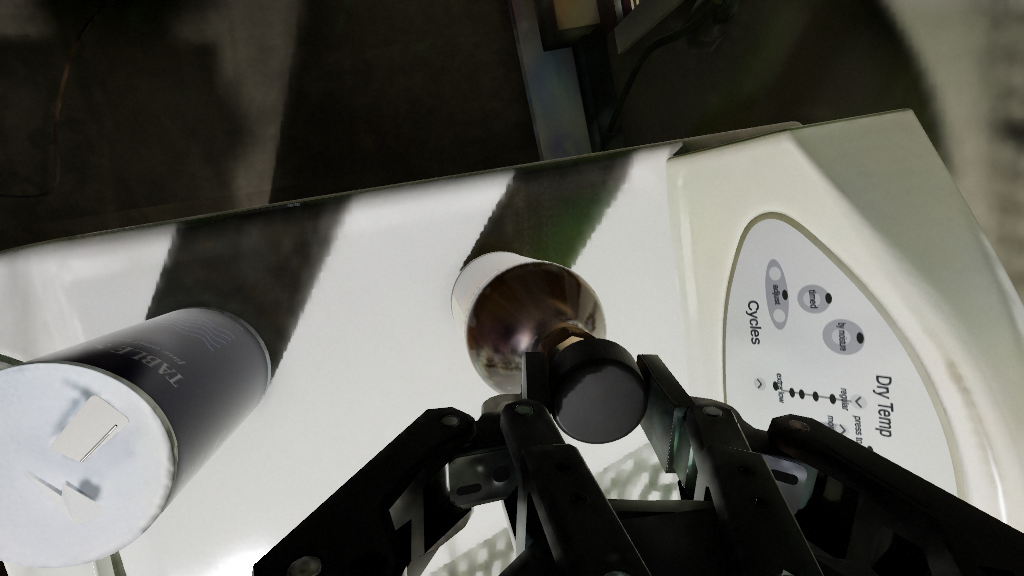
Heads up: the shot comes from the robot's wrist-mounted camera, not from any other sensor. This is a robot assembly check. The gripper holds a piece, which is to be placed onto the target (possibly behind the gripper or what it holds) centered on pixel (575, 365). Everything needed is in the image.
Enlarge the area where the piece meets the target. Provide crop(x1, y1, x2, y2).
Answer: crop(530, 310, 690, 470)
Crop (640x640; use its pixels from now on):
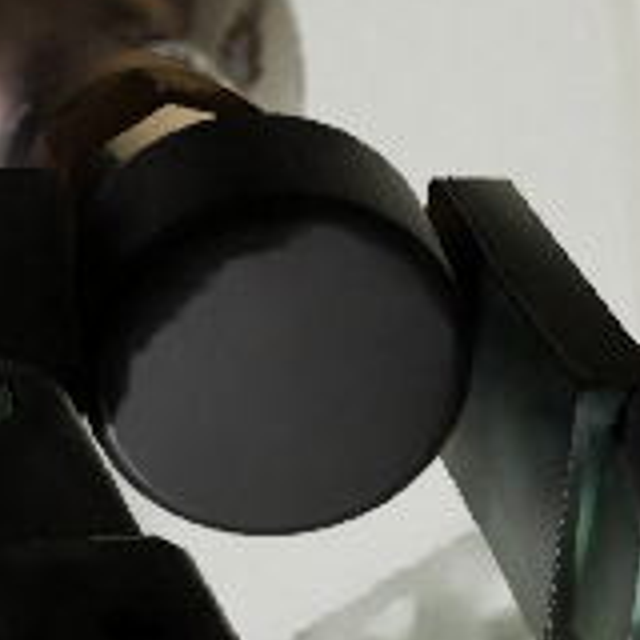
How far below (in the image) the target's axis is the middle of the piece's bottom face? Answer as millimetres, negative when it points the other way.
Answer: 0
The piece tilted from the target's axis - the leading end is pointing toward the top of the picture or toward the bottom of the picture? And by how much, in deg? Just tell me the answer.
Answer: up, 12 degrees
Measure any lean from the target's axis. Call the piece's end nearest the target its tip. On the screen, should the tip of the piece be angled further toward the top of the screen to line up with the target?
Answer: No
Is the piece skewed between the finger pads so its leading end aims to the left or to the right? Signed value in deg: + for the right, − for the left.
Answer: 0
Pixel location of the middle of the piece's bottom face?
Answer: (249, 279)
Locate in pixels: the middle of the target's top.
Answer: (182, 222)
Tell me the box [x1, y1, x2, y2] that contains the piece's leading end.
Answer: [63, 110, 434, 437]
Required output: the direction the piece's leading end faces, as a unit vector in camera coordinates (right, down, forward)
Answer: [0.00, -0.33, 0.95]
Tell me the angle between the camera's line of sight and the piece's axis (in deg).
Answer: 31 degrees
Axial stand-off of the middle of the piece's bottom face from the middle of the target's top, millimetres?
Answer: 18 mm
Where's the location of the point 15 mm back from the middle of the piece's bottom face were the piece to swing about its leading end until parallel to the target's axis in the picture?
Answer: (316, 337)
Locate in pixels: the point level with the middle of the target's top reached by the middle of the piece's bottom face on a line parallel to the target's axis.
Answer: (182, 221)
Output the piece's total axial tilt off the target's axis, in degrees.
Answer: 16 degrees
